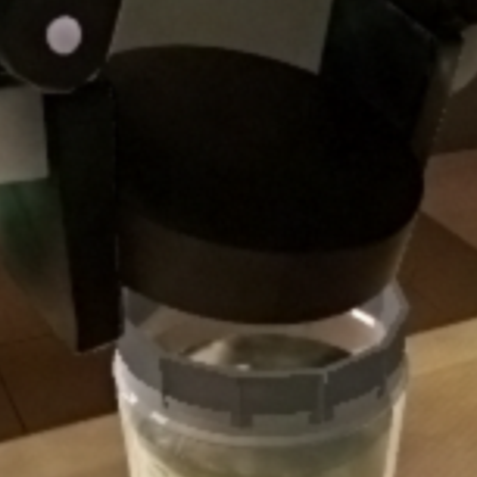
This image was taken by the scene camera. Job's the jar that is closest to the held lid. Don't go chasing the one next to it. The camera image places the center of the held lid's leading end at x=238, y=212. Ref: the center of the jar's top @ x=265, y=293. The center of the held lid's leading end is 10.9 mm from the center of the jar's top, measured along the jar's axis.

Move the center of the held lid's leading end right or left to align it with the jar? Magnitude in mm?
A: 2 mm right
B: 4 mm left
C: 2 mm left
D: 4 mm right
D
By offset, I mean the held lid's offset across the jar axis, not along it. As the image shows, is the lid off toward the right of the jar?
No
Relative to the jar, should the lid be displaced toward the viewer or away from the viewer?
Toward the viewer
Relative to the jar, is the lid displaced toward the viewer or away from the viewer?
Away from the viewer
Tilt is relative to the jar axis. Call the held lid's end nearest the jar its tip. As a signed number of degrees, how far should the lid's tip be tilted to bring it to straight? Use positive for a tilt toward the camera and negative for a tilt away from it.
+11.8°
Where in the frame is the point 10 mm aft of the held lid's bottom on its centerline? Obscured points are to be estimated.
x=246, y=154
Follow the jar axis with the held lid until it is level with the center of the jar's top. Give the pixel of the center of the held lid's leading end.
x=240, y=276
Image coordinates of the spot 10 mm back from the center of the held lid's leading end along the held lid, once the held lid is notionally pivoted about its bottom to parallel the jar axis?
x=236, y=146
